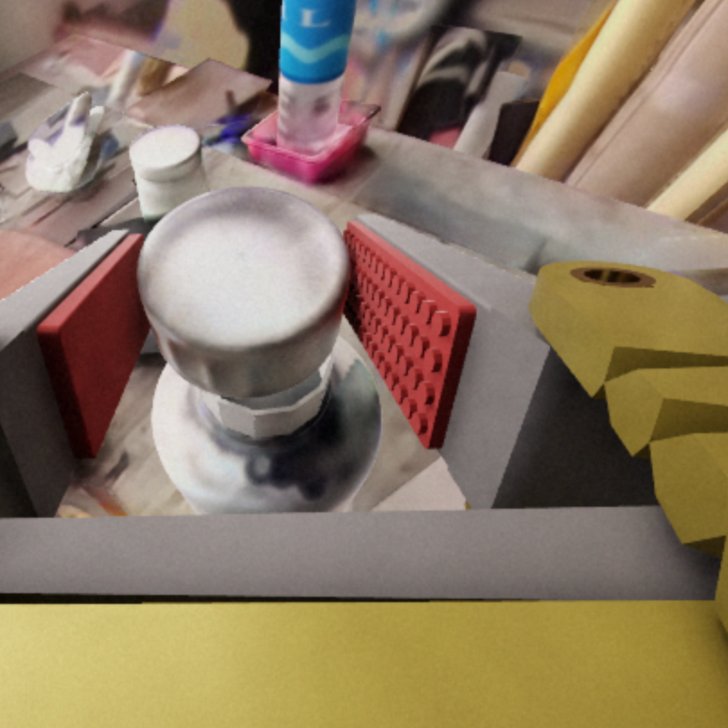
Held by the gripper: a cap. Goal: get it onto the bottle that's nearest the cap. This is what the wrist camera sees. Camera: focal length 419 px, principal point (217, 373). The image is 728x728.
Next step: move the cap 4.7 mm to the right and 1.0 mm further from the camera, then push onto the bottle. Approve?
Not yet. Swing the cap's top 5 deg further from the camera, pivoting on its leading end. Then make that move, and slide it straight on.
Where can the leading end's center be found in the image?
(245, 315)
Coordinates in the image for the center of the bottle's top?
(262, 351)
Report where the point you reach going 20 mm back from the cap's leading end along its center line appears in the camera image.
(243, 262)
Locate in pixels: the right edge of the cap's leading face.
(339, 312)
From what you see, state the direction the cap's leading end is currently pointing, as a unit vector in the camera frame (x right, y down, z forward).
[0.08, 0.45, 0.89]
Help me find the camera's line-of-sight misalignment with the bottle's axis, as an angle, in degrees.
34 deg
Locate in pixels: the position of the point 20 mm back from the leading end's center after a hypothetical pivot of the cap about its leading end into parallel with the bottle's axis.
(242, 257)
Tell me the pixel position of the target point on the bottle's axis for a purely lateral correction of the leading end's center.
(263, 311)
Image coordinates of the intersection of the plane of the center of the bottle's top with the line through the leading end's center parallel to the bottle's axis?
(247, 355)
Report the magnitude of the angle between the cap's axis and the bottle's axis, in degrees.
5 deg
